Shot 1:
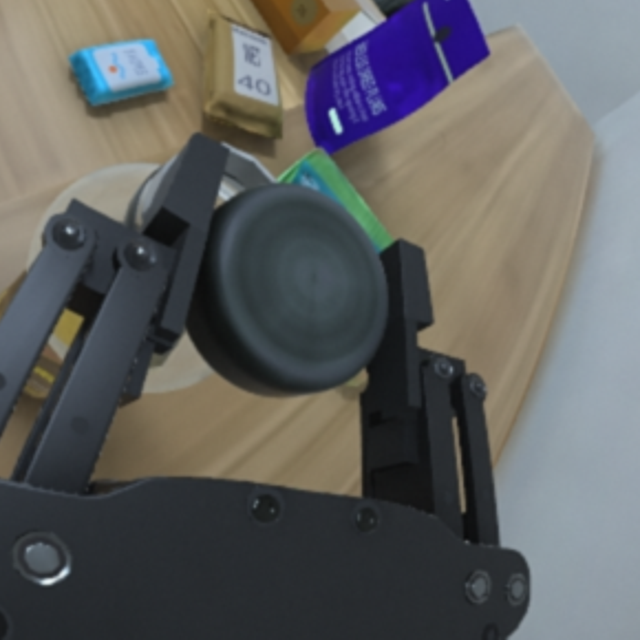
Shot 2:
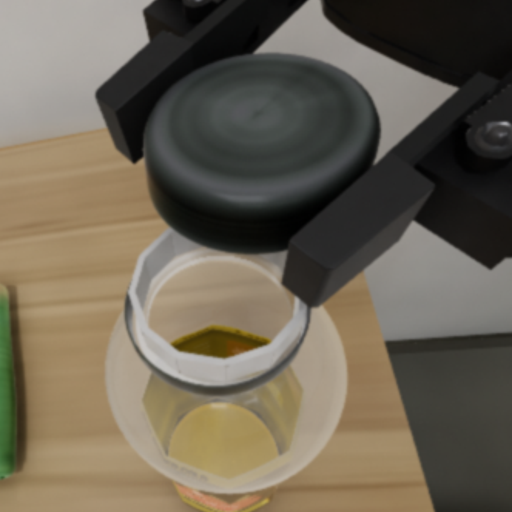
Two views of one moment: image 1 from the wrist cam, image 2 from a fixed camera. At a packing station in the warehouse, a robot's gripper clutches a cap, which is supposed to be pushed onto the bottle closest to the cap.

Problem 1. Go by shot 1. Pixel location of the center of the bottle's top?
(230, 211)
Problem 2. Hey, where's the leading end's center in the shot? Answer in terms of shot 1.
(274, 295)
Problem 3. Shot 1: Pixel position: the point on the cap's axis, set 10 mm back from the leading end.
(304, 282)
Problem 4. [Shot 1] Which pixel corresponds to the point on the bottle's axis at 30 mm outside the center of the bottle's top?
(313, 148)
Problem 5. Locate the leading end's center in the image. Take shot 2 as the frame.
(250, 171)
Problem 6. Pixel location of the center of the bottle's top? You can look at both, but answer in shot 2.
(215, 282)
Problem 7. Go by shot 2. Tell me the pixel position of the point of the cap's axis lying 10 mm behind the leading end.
(255, 128)
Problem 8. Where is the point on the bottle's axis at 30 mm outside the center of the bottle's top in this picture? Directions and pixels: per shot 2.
(211, 165)
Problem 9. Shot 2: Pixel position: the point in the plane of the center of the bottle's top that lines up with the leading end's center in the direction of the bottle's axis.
(248, 202)
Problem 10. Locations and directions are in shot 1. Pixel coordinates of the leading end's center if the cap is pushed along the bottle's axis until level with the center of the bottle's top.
(250, 305)
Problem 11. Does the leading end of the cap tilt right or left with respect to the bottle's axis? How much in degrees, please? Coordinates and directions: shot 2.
Left, 2°
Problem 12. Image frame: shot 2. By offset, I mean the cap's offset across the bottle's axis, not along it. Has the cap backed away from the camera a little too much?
Yes
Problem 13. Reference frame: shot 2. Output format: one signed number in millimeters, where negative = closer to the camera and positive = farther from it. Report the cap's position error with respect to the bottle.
21
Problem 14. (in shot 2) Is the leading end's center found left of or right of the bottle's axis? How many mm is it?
Right, 6 mm
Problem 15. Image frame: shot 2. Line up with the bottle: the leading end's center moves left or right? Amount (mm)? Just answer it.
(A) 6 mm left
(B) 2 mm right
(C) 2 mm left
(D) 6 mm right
A
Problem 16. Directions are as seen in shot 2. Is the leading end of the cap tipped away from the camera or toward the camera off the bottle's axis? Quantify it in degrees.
0°
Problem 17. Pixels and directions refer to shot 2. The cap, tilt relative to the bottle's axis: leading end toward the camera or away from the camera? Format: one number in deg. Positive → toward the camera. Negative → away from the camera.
0
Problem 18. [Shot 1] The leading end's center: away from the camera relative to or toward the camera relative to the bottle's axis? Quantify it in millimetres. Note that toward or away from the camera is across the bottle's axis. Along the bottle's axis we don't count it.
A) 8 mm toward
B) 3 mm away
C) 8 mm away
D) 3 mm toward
A
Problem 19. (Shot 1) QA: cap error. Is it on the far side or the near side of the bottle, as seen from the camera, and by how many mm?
Near side, 8 mm
